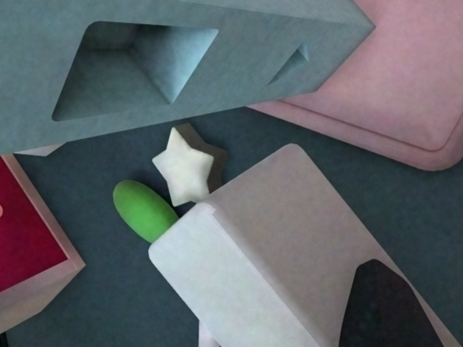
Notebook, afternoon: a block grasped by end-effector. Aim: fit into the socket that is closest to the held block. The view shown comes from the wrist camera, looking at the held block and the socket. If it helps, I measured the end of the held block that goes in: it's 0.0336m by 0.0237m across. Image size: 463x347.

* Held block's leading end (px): (221, 190)
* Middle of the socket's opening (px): (141, 72)
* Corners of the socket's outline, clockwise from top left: (90, 20), (222, 28), (172, 103), (46, 123)
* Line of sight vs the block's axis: 86°
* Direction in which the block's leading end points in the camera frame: [-0.62, -0.78, -0.02]
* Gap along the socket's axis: 3.0 cm
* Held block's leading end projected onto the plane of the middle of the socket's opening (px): (134, 79)
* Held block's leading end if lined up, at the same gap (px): (228, 183)
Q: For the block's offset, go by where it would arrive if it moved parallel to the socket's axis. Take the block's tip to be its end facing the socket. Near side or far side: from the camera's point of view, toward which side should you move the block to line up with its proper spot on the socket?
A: Near side
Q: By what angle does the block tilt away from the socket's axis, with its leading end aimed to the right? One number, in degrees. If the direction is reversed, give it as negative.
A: -1
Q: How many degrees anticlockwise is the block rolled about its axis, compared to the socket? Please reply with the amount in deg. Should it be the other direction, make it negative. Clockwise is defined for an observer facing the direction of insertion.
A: +3
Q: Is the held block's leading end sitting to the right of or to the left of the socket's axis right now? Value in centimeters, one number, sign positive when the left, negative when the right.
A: +0.2
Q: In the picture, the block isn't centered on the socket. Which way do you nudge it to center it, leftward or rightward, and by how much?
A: Rightward, 2 mm
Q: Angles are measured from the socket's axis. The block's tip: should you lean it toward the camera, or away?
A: away
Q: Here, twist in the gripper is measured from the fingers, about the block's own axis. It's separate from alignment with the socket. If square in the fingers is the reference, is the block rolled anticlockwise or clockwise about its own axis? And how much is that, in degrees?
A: 1° clockwise
